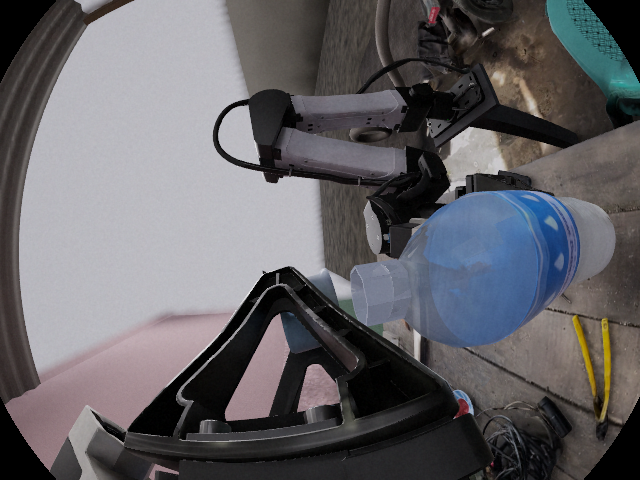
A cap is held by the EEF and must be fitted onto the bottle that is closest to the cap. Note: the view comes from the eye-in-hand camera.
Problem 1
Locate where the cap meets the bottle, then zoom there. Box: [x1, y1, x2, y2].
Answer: [260, 220, 390, 350]
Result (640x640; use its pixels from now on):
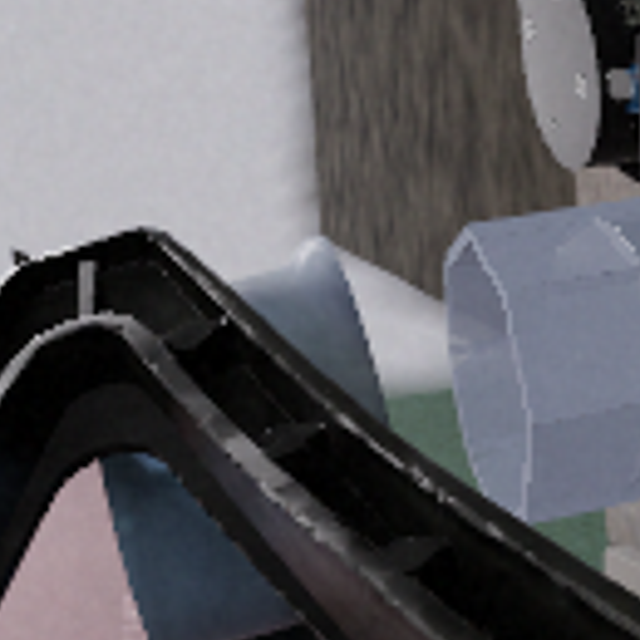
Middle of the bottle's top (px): (481,380)
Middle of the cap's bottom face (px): (362,423)
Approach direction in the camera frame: [0.99, -0.11, 0.11]
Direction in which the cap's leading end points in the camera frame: [0.97, -0.20, 0.12]
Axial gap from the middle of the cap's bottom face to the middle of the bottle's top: 11.4 mm
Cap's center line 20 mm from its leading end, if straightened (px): (129,452)
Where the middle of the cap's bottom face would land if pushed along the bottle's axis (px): (491,403)
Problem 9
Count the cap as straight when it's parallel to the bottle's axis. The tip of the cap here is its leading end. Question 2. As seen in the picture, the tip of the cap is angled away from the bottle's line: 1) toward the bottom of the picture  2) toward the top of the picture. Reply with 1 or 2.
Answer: 2
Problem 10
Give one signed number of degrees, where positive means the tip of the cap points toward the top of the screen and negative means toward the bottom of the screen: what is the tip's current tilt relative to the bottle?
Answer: 5
